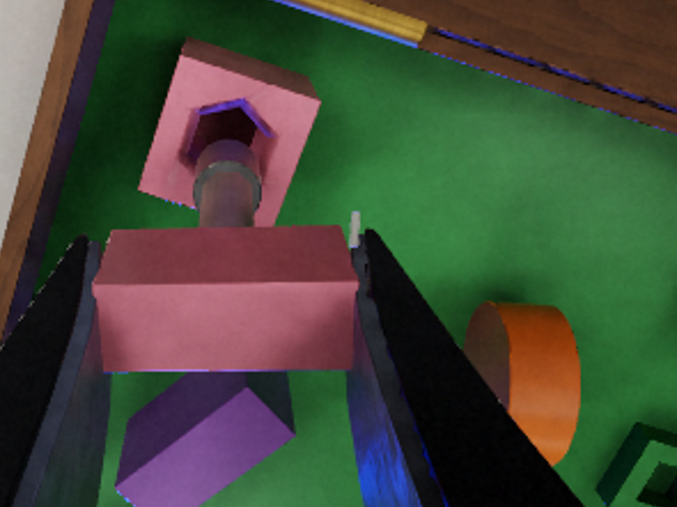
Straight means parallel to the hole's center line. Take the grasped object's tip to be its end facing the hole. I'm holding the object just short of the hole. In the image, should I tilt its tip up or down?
Down
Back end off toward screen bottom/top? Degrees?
Toward screen bottom, 2°
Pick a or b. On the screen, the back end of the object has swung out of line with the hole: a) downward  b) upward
a
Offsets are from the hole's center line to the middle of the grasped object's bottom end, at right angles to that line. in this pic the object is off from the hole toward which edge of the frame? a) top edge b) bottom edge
b
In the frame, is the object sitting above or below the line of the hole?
Below
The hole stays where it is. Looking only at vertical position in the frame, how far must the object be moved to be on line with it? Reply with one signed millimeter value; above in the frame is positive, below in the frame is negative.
+4 mm
